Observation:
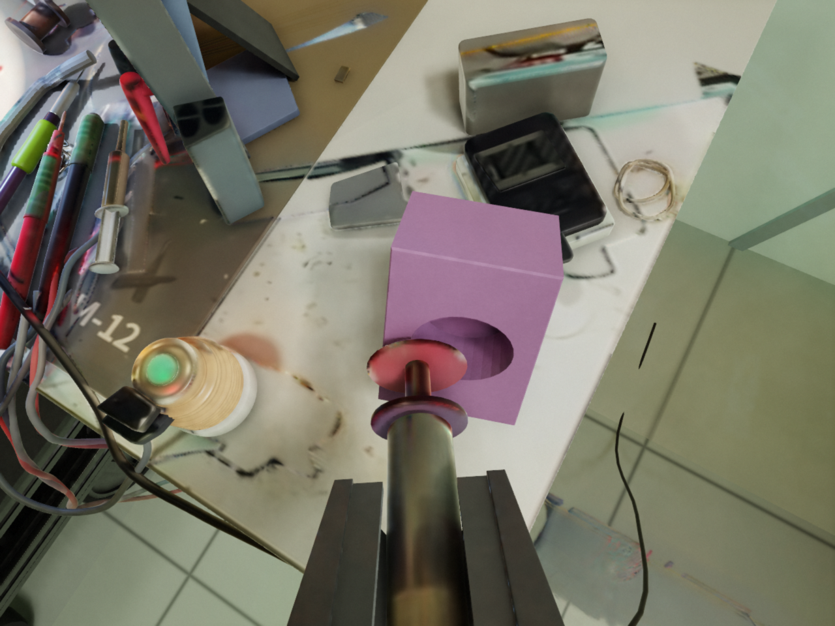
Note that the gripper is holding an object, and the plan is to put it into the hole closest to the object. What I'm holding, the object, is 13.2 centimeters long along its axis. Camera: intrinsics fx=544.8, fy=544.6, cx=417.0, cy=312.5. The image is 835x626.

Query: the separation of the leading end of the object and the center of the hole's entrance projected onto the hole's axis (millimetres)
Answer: 2.9
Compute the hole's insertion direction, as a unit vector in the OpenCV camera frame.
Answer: [0.16, -0.61, 0.78]
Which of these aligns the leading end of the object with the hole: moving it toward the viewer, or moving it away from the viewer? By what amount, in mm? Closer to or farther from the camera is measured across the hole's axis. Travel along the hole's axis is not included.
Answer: 7.2 mm toward
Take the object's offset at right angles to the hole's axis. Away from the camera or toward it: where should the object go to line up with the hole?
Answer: Toward it
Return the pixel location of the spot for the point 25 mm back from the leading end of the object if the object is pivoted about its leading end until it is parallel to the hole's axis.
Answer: (403, 418)
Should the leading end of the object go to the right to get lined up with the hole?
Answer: Yes
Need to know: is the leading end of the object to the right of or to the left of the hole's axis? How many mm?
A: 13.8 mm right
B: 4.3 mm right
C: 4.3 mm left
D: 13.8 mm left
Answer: D
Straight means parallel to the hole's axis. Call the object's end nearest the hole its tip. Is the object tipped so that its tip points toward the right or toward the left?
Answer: Its tip points toward the left.
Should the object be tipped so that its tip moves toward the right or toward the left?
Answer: Its tip should move toward the right.
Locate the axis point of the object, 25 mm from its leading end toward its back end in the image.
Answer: (419, 423)
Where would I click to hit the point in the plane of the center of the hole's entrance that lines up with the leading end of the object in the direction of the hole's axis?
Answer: (418, 357)
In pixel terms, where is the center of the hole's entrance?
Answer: (461, 349)
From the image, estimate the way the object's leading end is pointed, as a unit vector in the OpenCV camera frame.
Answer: [-0.03, -0.67, 0.74]
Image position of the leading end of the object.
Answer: (416, 362)
